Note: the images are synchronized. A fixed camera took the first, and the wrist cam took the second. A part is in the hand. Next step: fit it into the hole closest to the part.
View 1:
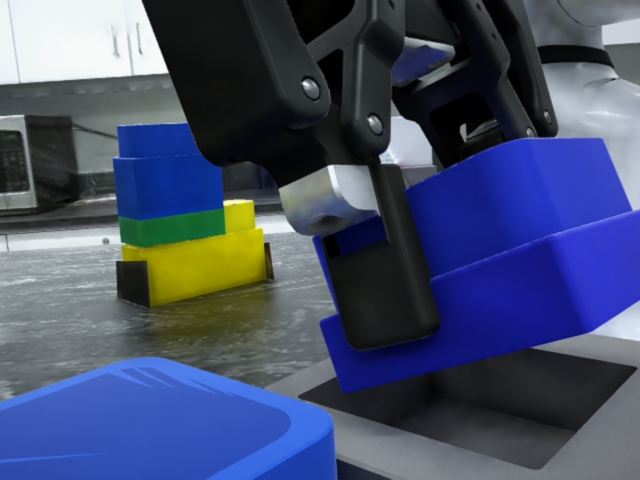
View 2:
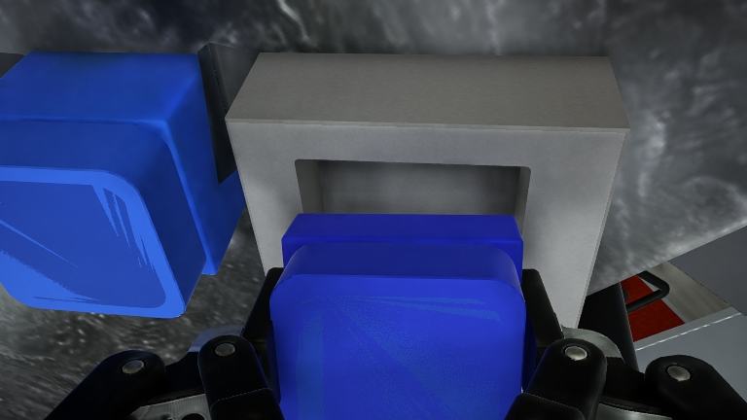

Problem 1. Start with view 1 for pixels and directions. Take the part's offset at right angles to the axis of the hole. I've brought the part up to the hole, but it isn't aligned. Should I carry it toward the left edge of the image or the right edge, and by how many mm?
The left edge, 10.8 mm

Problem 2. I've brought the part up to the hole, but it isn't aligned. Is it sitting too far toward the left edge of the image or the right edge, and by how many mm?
The right edge, 10.8 mm

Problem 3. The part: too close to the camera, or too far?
Too close

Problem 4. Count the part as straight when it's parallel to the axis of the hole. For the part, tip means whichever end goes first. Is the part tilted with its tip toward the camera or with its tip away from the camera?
It's tilted 13° with its tip toward the camera.

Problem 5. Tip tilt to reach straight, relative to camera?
13° away from the camera.

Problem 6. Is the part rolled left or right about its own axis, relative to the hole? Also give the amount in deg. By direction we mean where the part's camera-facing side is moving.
Right, 1 degree

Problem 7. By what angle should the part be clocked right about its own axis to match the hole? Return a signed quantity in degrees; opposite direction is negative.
-1

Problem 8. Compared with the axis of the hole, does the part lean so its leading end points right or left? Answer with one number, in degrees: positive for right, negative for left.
19

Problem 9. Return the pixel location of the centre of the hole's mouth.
(469, 381)

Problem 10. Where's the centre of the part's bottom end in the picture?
(512, 333)

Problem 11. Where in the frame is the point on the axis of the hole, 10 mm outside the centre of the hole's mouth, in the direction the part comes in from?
(468, 345)

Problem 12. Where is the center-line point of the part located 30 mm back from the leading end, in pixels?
(468, 219)

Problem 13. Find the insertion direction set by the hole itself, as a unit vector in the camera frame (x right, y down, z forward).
[0.06, 0.98, 0.16]

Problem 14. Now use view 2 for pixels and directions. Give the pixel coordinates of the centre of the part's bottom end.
(404, 311)

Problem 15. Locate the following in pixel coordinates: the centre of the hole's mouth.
(411, 246)

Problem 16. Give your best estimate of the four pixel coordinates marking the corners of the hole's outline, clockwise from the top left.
(293, 158), (531, 166), (509, 319), (320, 306)

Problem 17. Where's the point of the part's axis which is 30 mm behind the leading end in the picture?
(398, 368)

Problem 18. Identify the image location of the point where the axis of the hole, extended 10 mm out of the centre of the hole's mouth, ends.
(408, 270)

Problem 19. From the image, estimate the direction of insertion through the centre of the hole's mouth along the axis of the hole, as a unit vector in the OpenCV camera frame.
[0.13, -0.67, 0.73]

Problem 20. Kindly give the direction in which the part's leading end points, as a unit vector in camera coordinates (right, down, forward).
[0.10, -0.33, 0.94]

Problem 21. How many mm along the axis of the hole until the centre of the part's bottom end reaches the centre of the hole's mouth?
15.5 mm

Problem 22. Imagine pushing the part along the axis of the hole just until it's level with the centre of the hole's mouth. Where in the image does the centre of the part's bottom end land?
(409, 273)

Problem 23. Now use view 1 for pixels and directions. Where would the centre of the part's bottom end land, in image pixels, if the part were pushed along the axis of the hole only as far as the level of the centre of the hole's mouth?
(513, 393)
